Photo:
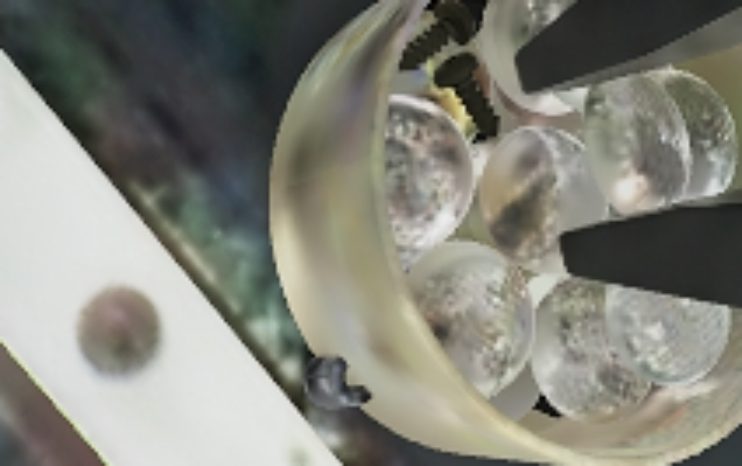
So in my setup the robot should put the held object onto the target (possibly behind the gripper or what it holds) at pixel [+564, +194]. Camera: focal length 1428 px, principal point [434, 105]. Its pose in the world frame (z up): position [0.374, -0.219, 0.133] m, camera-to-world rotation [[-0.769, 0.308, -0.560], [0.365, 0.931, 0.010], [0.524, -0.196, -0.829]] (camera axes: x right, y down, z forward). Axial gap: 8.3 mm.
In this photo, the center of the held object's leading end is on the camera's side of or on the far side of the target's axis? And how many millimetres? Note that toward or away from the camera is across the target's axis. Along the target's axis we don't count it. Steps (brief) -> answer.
Leading end at [627, 146], target at [564, 194]
Gap along the axis ≈ 8.3 mm
Pushed straight on, it lands at [576, 160]
Its miss has a component of 20.7 px away from the camera
Scale that way ≈ 7.59 px/mm
Offset = 20.7 / 7.59 = 2.7 mm
=> 2.7 mm to the far side
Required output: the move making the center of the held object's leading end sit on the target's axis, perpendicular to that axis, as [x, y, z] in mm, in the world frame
[3.2, 2.7, 0.0]
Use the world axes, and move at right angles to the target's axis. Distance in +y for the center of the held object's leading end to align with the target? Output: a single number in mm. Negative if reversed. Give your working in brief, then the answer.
Move down in the image ≈ 3.2 mm, along [0.15, 0.99, 0.00]
Move away from the camera ≈ -2.7 mm, along [-0.99, 0.15, 0.00]
y: 3.2 × 0.99 + -2.7 × 0.15 = 2.8 mm
=> 2.8
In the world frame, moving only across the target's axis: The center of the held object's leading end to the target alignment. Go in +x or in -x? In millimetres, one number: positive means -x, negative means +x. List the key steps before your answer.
Move down in the image ≈ 3.2 mm, along [0.15, 0.99, 0.00]
Move away from the camera ≈ -2.7 mm, along [-0.99, 0.15, 0.00]
x: 3.2 × 0.15 + -2.7 × -0.99 = 3.2 mm
=> -3.2
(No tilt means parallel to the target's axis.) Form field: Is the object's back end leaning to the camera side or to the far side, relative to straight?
The back end leans 18° to the far side.
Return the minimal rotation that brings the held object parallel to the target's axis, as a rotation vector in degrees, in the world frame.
[3, 18, 0]
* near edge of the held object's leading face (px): [585, 156]
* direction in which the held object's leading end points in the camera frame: [-0.75, 0.23, 0.62]
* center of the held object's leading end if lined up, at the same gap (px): [615, 182]
